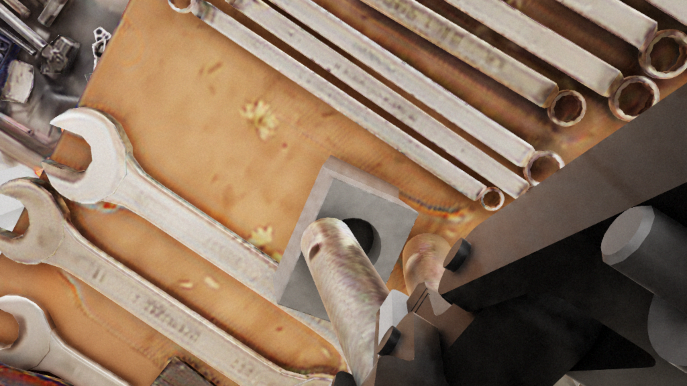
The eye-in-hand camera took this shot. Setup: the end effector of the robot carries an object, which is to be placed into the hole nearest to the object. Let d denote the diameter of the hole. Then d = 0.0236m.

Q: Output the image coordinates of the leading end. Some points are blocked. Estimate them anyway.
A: (326, 242)

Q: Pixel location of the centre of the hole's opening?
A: (351, 247)

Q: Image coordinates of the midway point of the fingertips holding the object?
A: (395, 374)

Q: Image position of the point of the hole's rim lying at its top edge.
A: (351, 217)

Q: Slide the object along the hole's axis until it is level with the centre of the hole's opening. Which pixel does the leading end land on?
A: (324, 238)

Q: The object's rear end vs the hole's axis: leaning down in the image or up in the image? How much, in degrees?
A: 6° down

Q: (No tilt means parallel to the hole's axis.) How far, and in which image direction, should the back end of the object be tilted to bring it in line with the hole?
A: 2° to the left

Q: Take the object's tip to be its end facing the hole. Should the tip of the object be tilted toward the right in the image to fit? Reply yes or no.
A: yes

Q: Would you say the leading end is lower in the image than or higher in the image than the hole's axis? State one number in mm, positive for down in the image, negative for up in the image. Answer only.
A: -4.3

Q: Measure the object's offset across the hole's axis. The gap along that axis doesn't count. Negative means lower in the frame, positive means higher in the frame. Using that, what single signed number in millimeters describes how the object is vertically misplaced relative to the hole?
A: +4.3 mm
